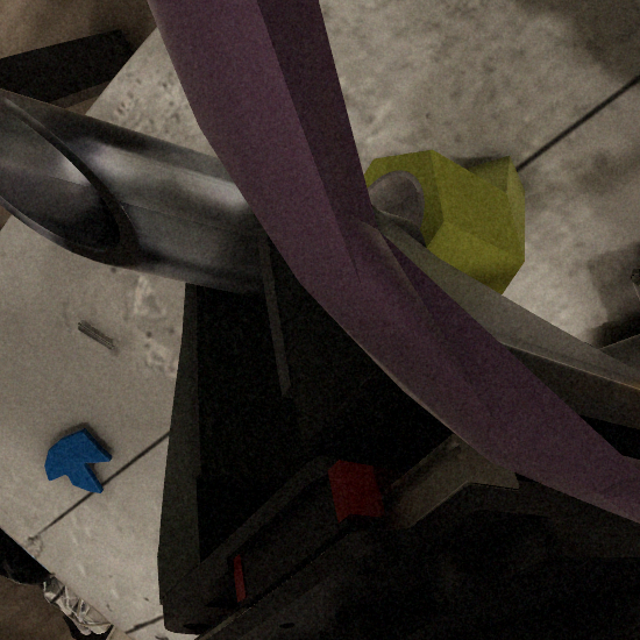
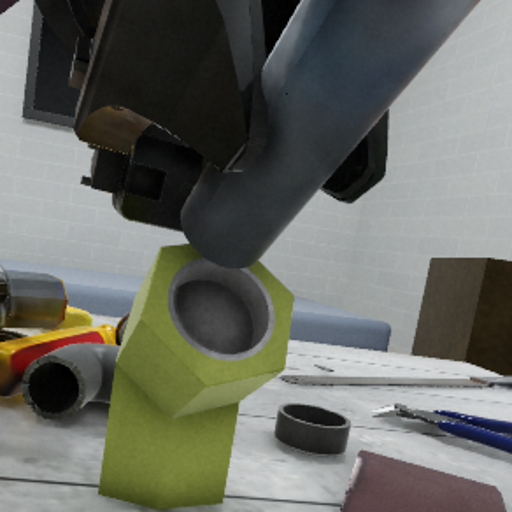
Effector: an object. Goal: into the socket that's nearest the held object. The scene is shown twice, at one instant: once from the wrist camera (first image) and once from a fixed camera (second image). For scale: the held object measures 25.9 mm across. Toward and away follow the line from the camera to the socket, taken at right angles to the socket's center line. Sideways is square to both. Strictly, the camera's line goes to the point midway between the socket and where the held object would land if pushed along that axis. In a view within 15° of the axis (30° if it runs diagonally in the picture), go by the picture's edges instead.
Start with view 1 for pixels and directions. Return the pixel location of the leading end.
(390, 269)
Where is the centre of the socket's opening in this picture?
(382, 224)
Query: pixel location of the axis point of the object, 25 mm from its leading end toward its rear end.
(306, 247)
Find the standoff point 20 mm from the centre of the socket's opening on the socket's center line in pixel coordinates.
(324, 197)
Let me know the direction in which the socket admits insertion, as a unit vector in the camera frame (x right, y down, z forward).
[0.69, 0.31, 0.65]
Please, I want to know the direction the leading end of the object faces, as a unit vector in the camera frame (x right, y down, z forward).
[0.71, 0.21, 0.68]
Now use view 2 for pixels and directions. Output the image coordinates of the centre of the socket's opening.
(222, 306)
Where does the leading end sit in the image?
(223, 230)
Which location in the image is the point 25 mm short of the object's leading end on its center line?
(266, 169)
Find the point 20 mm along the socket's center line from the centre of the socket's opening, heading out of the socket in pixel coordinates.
(252, 271)
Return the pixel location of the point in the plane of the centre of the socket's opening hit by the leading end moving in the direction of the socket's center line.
(215, 241)
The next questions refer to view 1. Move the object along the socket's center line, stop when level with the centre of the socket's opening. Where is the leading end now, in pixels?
(407, 276)
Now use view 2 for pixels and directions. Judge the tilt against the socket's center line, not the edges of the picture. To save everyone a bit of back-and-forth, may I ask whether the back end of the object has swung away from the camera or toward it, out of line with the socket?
Away
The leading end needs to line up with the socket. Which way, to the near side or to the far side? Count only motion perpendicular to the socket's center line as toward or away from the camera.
Near side
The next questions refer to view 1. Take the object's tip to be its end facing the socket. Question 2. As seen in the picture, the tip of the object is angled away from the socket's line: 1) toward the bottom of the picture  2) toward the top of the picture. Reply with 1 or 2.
2
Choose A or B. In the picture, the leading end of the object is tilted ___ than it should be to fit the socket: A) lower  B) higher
B
